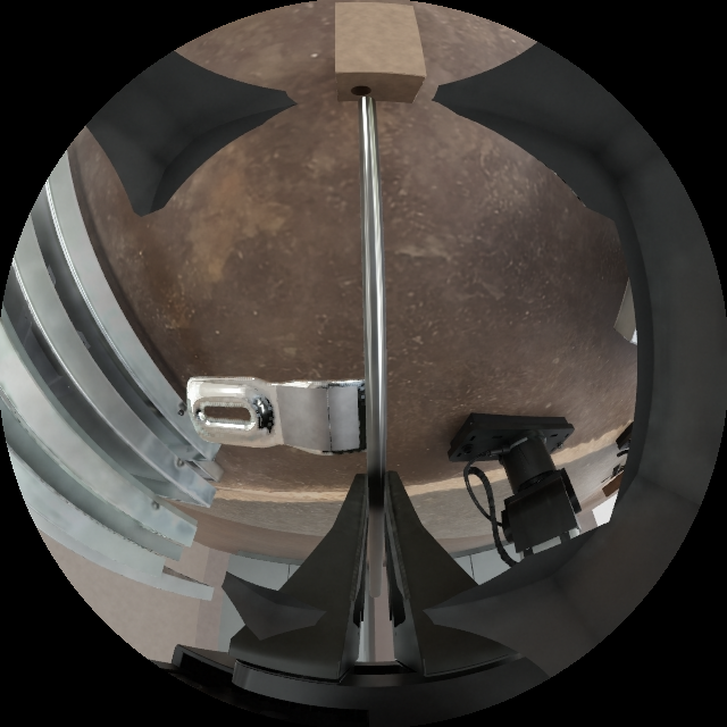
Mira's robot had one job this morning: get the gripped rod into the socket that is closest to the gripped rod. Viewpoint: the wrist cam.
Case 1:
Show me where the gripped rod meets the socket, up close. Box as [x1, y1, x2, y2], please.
[300, 40, 420, 160]
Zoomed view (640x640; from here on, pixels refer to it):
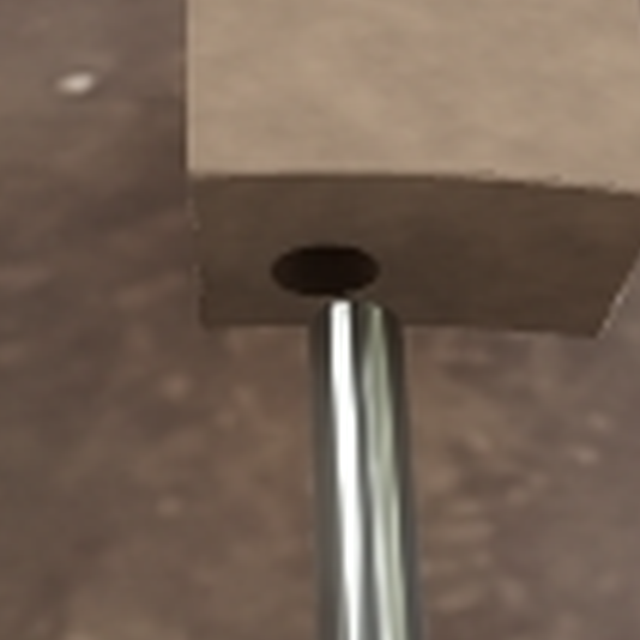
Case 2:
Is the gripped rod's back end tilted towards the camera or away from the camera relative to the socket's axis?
towards
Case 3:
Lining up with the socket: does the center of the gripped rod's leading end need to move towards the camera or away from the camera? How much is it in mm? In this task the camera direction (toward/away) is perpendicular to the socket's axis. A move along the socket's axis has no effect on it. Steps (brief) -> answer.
Leading end at (354, 322), socket at (325, 271)
Gap along the axis ≈ 7.1 mm
Pushed straight in, it lands at (351, 260)
Its miss has a component of 9.6 px towards the camera
Scale that way ≈ 6.01 px/mm
Offset = 9.6 / 6.01 = 1.6 mm
=> 1.6 mm away
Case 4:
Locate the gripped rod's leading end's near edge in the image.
(353, 291)
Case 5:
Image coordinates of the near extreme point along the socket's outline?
(323, 244)
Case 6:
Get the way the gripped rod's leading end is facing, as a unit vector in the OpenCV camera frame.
[-0.03, -0.98, -0.19]
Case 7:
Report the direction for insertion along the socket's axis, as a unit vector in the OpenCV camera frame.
[-0.03, -0.90, -0.44]
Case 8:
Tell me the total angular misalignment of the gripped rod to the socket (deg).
15
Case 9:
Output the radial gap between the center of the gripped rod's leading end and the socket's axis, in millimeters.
2.6
